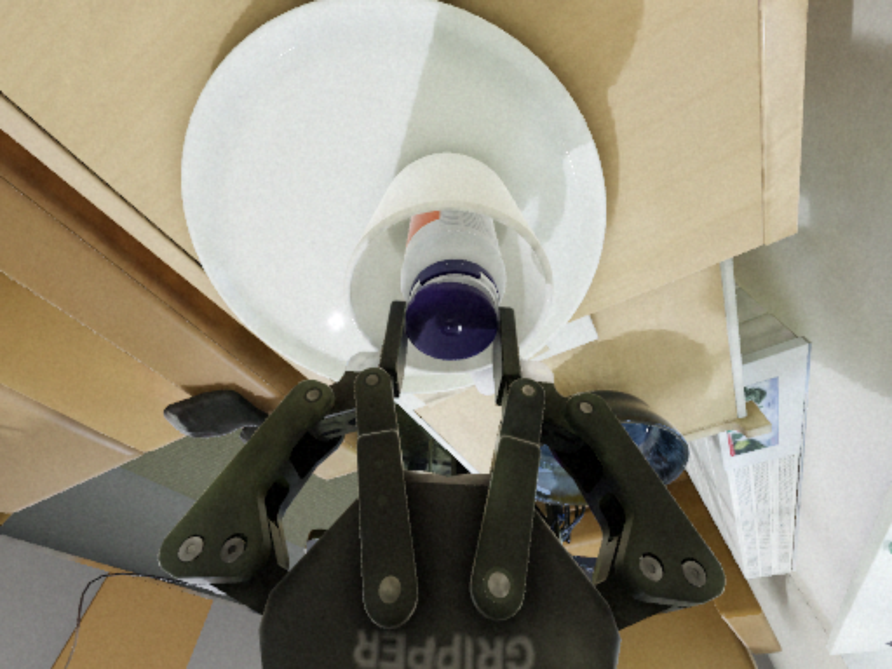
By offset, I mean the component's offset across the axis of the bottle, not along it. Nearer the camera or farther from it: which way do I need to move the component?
Nearer the camera.
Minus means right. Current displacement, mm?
1.7 mm
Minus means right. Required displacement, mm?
-1.7 mm
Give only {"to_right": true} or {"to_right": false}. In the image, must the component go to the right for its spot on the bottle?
{"to_right": true}
